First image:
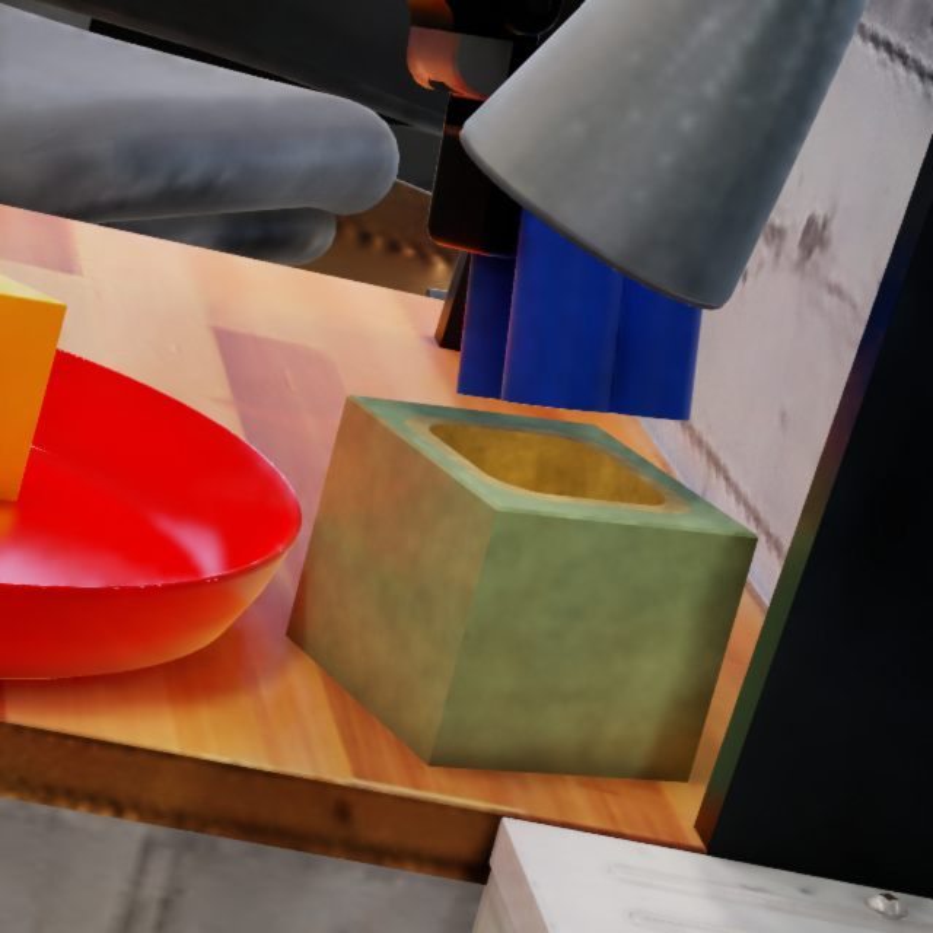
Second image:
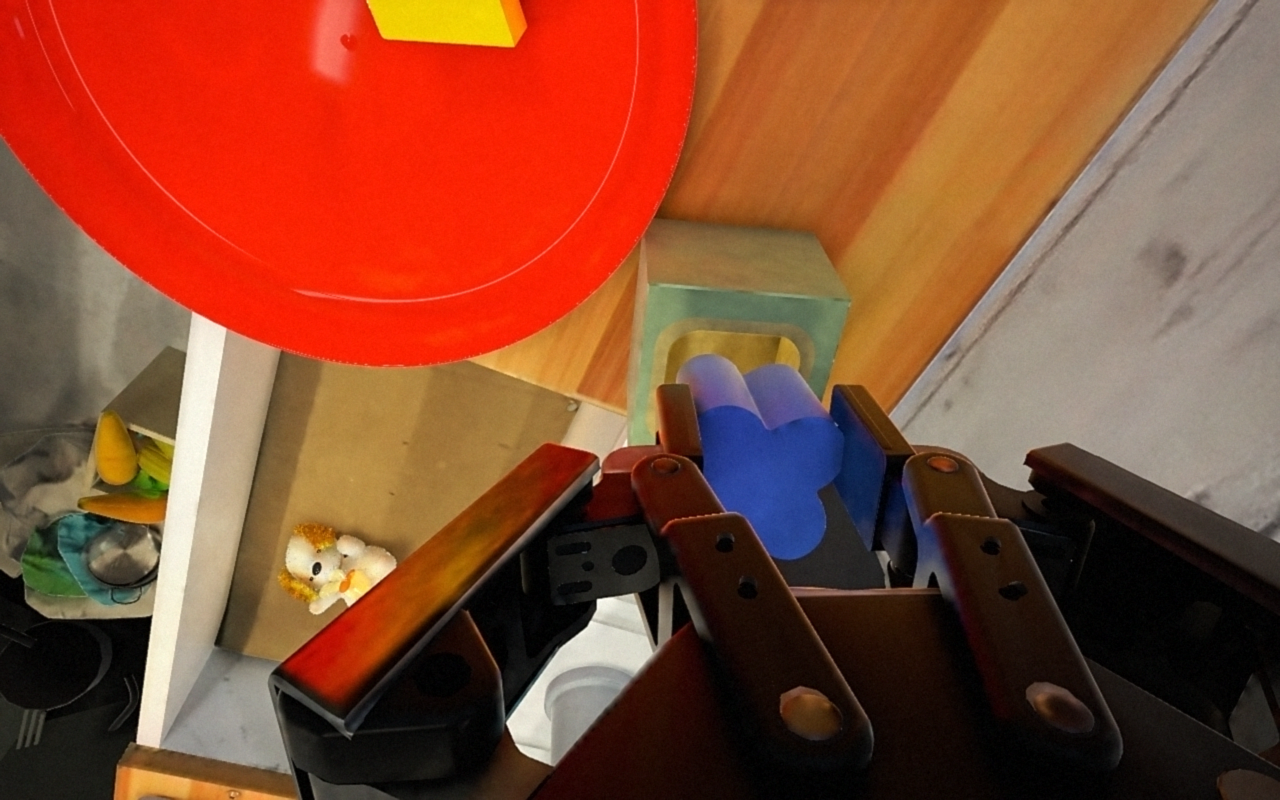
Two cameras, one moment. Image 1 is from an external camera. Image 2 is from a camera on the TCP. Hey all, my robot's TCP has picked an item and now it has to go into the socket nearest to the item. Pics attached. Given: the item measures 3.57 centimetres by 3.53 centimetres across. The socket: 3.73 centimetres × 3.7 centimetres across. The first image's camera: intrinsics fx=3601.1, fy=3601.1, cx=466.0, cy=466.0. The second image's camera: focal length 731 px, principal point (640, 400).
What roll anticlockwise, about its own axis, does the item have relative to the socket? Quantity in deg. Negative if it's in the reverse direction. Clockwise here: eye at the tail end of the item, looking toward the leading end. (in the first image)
-3.8
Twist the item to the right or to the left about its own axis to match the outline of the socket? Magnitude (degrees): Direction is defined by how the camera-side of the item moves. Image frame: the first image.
3.8 deg right
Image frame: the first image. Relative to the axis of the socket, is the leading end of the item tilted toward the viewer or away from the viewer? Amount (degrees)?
11.5 deg toward
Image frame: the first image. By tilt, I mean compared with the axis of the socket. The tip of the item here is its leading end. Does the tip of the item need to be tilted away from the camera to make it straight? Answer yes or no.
yes
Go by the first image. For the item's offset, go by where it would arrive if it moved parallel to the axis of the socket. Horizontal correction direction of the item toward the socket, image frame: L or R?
L
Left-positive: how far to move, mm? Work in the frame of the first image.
1.6 mm
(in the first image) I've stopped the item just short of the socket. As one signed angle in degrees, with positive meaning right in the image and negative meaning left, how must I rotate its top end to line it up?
8.8°
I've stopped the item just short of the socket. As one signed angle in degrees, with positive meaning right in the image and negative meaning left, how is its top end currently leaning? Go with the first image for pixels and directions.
-8.8°
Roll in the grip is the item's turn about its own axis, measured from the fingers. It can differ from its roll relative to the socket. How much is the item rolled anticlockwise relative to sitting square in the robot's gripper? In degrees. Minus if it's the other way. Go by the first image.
-8.6
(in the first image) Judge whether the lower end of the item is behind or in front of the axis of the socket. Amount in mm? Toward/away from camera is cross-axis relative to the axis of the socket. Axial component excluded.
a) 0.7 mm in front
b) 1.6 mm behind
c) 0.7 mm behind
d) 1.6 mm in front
d
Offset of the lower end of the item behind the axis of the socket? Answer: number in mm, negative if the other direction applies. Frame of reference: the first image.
-1.6
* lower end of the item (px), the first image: (572, 407)
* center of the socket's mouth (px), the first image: (547, 464)
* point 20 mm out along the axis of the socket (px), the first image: (576, 358)
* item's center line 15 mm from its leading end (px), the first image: (582, 323)
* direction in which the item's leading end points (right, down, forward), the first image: [-0.11, 0.99, 0.04]
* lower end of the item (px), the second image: (733, 420)
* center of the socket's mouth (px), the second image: (728, 390)
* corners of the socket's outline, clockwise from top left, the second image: (671, 327), (806, 337), (778, 446), (656, 437)
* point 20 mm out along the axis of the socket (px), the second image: (737, 432)
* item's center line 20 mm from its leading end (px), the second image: (745, 450)
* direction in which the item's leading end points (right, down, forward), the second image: [-0.02, -0.34, 0.94]
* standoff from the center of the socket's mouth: 11.6 mm
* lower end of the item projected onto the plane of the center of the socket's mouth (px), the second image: (728, 396)
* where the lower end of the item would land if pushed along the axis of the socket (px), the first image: (556, 468)
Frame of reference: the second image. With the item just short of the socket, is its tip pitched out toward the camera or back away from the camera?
Back away from the camera
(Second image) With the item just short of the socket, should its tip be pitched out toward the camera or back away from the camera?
Out toward the camera
